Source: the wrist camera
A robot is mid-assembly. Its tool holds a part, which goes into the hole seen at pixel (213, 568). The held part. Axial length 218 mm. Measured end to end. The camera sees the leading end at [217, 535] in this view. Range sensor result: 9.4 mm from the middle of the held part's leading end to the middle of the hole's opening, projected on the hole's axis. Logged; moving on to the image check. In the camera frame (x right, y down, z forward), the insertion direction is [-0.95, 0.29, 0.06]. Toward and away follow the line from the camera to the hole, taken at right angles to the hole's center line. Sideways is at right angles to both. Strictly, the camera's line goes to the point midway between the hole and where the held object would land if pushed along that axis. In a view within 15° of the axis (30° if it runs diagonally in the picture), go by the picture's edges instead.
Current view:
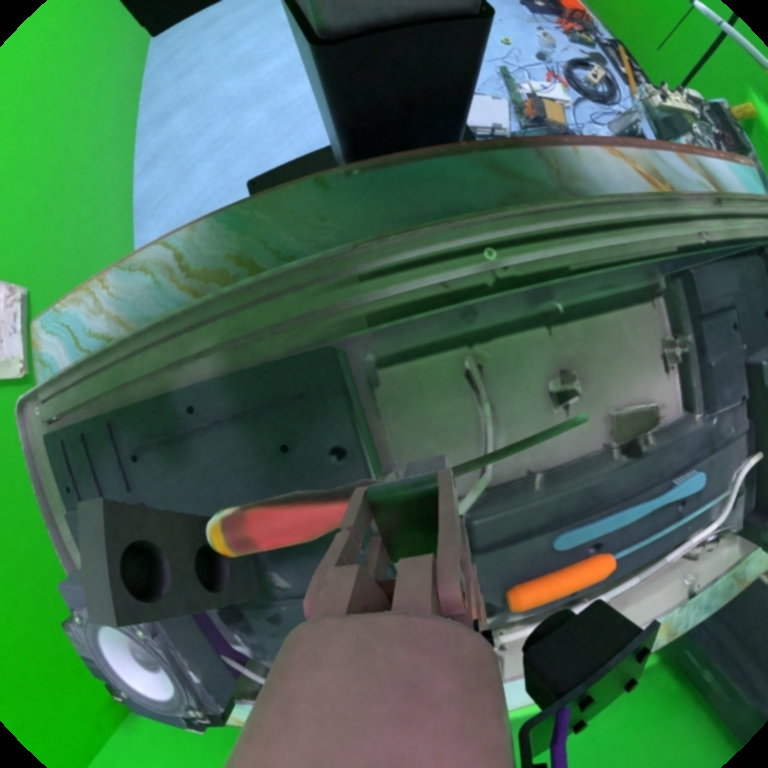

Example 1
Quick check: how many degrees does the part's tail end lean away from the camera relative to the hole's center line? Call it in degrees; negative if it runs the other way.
0.4
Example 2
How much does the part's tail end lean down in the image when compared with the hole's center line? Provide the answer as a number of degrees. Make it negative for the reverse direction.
-1.0
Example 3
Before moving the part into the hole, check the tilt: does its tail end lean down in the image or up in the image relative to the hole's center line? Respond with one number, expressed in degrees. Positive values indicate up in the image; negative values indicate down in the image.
1.0
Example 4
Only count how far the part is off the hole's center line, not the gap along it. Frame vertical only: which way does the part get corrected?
Toward the bottom
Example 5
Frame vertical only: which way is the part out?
Toward the top
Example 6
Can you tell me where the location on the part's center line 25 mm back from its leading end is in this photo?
[253, 528]
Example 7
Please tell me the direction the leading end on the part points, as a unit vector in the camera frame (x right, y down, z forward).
[-0.95, 0.30, 0.05]
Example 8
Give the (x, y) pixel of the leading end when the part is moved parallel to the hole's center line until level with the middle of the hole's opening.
[205, 537]
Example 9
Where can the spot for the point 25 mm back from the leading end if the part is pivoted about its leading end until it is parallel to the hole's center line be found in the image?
[253, 529]
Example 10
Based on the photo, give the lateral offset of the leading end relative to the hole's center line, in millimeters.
18.8
